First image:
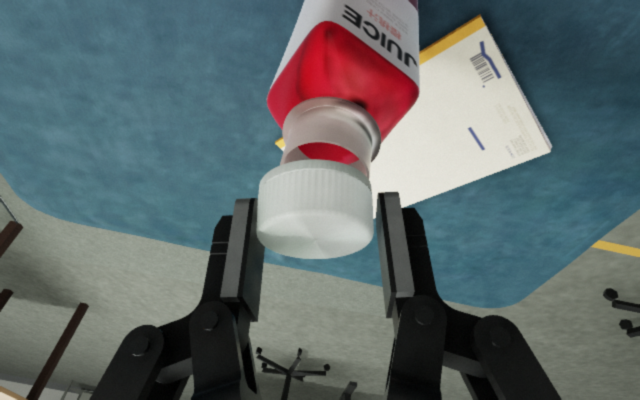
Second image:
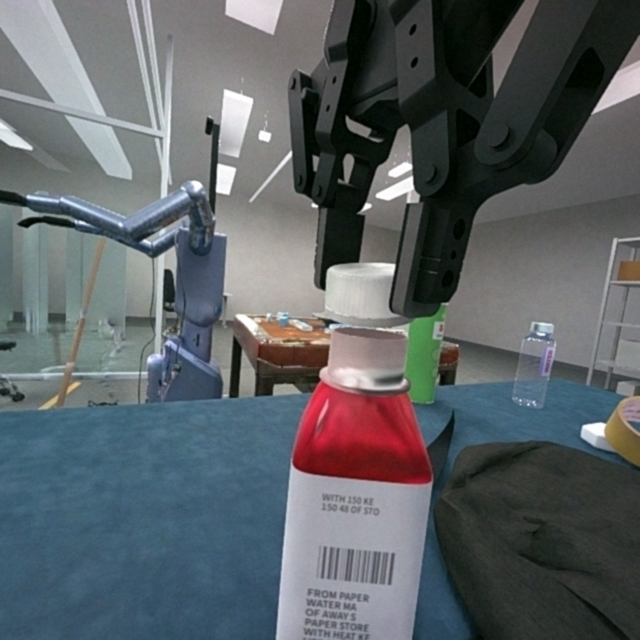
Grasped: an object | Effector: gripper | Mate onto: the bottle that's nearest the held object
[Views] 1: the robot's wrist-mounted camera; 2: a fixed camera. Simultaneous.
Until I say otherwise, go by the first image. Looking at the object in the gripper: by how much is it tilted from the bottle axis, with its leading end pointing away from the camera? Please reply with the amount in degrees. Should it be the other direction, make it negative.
-10
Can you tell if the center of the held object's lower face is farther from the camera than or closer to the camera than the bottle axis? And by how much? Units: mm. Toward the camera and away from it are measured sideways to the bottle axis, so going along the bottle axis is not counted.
closer, 0.2 mm
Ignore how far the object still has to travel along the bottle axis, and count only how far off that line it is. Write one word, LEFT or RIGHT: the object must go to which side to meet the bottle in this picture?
RIGHT
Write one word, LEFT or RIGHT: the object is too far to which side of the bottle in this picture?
LEFT
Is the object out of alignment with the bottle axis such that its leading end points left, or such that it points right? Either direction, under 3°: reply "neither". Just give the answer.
left
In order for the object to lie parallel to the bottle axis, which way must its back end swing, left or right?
left
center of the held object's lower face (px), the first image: (315, 190)
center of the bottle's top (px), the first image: (324, 174)
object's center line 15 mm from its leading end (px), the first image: (315, 228)
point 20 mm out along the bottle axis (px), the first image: (316, 216)
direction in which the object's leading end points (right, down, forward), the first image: [-0.01, -0.88, 0.48]
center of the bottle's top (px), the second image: (369, 332)
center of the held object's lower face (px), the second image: (369, 312)
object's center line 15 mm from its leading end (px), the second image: (371, 279)
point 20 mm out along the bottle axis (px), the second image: (374, 287)
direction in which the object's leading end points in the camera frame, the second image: [0.00, 0.95, 0.32]
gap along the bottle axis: 8.9 mm
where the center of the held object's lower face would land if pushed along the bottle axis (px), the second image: (367, 331)
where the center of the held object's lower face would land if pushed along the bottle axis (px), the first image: (319, 173)
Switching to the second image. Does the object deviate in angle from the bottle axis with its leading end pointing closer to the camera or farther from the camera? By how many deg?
farther, 14°
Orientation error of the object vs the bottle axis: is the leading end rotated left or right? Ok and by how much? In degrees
right, 3°
